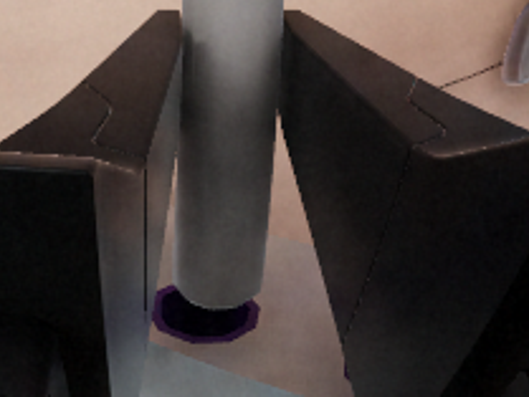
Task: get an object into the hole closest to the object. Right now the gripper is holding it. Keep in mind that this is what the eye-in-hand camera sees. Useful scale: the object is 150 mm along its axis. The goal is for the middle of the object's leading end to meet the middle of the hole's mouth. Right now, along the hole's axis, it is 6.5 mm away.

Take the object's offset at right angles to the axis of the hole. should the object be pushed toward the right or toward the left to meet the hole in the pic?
toward the left
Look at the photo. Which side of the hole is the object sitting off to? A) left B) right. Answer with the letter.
B
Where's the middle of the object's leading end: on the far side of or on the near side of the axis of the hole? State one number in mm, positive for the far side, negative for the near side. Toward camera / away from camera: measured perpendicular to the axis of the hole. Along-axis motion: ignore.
-2.2
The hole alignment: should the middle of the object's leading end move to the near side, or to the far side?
Far side
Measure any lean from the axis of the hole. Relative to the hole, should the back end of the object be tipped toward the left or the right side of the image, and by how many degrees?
Toward the right side, 2 degrees
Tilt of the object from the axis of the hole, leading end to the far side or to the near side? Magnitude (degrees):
Near side, 1°
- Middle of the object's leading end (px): [217, 291]
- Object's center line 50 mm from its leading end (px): [232, 33]
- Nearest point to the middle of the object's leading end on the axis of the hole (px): [206, 284]
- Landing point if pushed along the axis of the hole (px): [214, 317]
